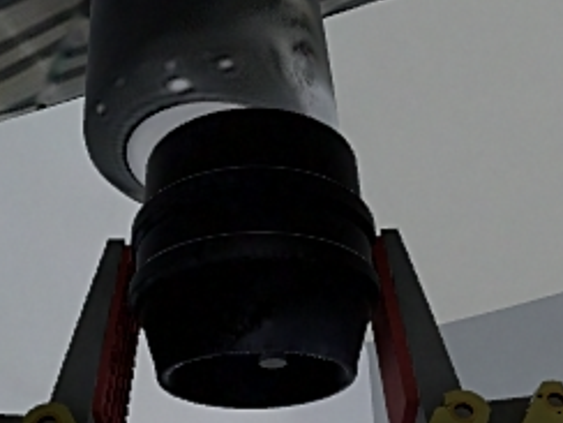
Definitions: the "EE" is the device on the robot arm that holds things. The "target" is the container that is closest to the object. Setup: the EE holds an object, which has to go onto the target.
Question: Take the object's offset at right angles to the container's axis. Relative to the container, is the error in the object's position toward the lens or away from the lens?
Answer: Toward the lens

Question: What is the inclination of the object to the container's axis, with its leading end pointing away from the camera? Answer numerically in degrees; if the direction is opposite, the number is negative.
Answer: -1.4
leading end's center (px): (251, 174)
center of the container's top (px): (211, 159)
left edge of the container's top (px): (101, 159)
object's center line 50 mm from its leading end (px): (255, 341)
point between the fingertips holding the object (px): (253, 260)
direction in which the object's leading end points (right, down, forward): [-0.01, -0.82, 0.57]
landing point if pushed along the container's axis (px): (251, 147)
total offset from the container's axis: 13.1 mm
